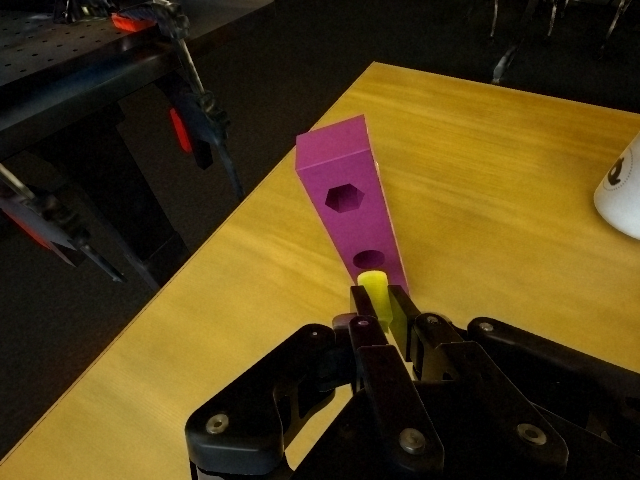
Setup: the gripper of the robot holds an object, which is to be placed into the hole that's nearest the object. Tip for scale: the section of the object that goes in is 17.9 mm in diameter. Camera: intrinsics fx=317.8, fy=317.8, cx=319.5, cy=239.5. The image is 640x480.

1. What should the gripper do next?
Swing the object's back end 6.2° nearer to the camera, pivoting on its leading end. Shift the object 0.002 m further from the camera. Then push it straight in.

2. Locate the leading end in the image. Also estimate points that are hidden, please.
(371, 277)

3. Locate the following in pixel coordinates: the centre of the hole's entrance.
(369, 259)

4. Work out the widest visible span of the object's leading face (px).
29 px

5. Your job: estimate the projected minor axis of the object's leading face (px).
12 px

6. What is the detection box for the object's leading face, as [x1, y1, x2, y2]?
[357, 270, 386, 283]

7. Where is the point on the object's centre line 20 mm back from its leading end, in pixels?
(376, 311)

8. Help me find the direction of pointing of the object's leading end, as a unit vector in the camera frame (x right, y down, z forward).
[-0.03, -0.84, 0.54]

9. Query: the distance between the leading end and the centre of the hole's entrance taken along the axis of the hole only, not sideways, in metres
0.013 m
